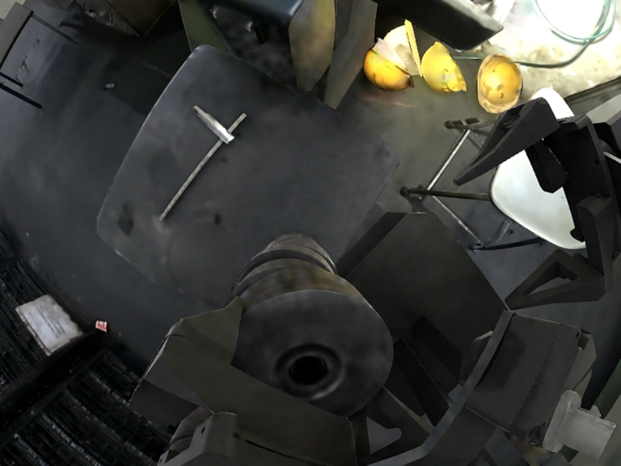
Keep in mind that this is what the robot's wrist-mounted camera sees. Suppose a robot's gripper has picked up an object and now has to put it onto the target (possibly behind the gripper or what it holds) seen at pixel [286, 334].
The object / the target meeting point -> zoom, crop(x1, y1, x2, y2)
crop(150, 186, 430, 466)
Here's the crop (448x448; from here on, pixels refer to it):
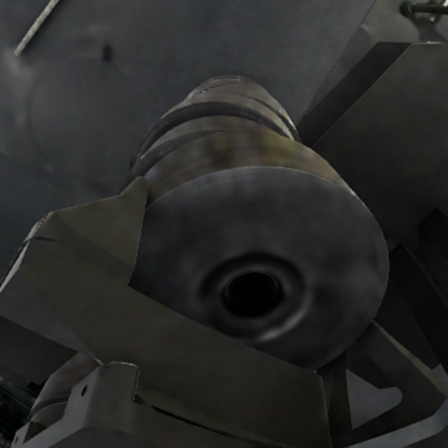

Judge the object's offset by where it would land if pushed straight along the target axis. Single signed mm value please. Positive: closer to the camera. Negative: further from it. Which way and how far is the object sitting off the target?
5.0

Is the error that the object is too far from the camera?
No

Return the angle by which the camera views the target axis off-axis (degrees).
26.2 degrees

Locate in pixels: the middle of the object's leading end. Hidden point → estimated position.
[240, 240]

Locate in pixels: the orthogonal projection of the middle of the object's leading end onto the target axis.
[215, 248]

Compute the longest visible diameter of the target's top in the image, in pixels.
215 px

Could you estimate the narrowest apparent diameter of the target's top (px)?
190 px

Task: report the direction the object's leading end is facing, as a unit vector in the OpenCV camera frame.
[-0.14, -0.15, 0.98]

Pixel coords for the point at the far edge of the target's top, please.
[209, 323]

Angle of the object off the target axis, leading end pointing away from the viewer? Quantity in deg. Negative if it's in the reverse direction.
-3.3

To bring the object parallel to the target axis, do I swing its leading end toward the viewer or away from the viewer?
away

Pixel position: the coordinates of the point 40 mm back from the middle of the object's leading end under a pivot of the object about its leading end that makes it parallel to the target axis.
[238, 292]

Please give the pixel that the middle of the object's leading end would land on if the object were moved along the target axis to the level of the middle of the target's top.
[241, 230]

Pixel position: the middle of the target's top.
[217, 237]

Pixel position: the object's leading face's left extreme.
[123, 232]

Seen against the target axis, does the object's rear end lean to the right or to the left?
right

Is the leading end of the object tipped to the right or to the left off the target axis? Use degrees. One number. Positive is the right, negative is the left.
-7.8

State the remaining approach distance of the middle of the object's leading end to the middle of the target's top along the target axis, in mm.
11.0 mm
